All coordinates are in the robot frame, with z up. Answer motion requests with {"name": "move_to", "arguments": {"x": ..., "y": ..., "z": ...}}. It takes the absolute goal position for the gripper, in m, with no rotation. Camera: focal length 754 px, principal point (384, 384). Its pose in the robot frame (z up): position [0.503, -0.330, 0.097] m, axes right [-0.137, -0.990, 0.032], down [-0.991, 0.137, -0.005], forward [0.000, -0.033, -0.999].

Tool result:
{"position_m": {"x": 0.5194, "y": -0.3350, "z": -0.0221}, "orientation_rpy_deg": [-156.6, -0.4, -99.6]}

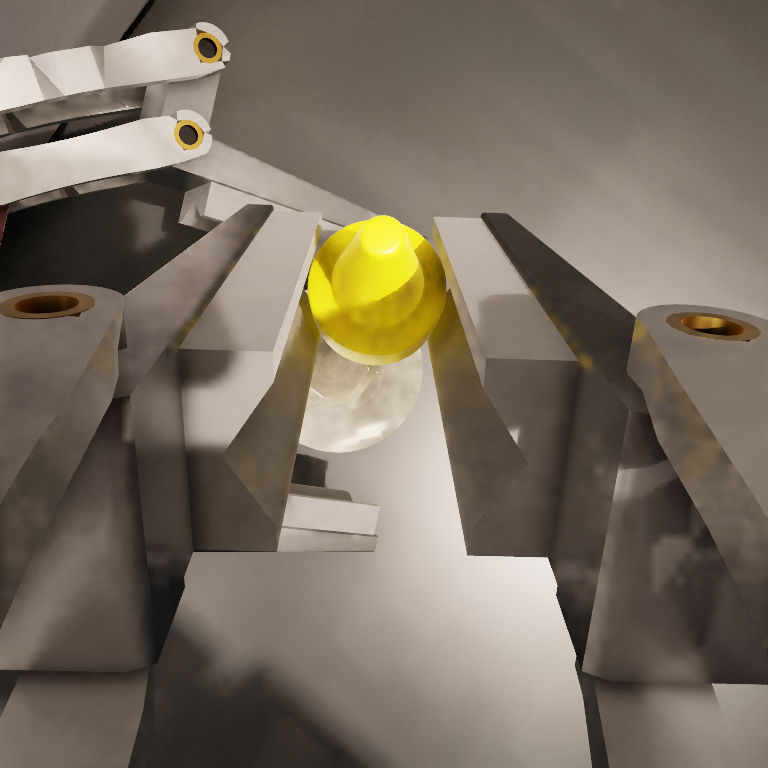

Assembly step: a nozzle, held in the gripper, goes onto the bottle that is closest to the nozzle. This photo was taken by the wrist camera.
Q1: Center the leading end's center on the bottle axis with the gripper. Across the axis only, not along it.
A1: {"name": "move_to", "arguments": {"x": 0.5117, "y": -0.3268, "z": -0.0221}}
